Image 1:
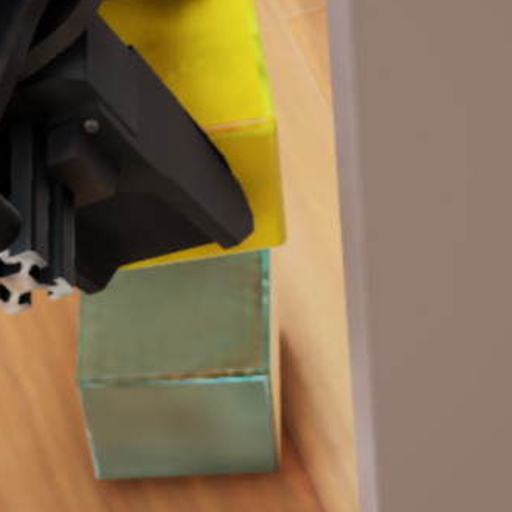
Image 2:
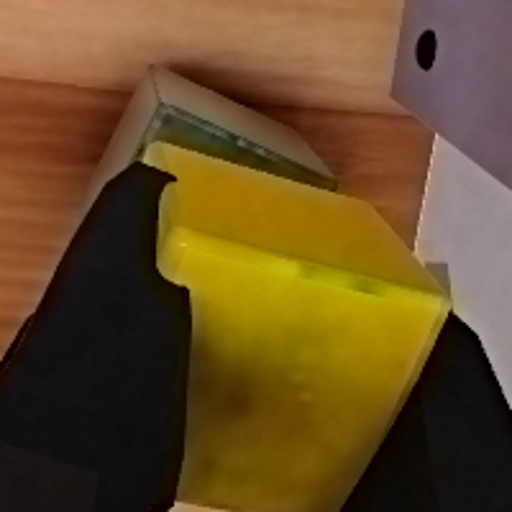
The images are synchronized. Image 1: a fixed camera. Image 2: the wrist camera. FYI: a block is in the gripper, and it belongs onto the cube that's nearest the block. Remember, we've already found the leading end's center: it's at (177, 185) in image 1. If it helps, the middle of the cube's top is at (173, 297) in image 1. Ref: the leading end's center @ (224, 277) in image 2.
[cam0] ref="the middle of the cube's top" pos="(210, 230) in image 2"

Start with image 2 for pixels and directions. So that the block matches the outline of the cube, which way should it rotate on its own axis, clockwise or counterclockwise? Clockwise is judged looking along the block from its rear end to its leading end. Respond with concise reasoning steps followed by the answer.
Across its leading end, its midline runs from (111, 246) to (331, 303)
Matched to the cube, that would run from (116, 232) to (325, 316)
So it's rolled about 8° counterclockwise
Answer: Clockwise

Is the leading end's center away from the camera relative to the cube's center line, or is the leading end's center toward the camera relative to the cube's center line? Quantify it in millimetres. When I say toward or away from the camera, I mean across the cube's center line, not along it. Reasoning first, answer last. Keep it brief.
Image 2: leading end at (224, 277), cube at (210, 230)
Image 1: leading end at (177, 185), cube at (173, 297)
Let g be the gap along the axis, d the offset away from image 2's camera, and s the offset to the right in image 2
s ≈ -0.3 mm
In image 2 it looks 5.9 mm out along the axis: 0.39 g + 0.92 d = 5.9
In image 1 it looks 16.0 mm out along the axis: 0.58 g - 0.49 d - 0.65 s = 16.0
Solving: g = 24.1 mm, d = -3.8 mm
Answer: Toward, 3.8 mm
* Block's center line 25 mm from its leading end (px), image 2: (262, 381)
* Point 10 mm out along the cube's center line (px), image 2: (219, 257)
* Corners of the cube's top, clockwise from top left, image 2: (161, 100), (344, 183), (254, 346), (74, 275)
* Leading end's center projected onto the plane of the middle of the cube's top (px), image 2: (200, 208)
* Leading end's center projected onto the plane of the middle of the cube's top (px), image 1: (190, 280)
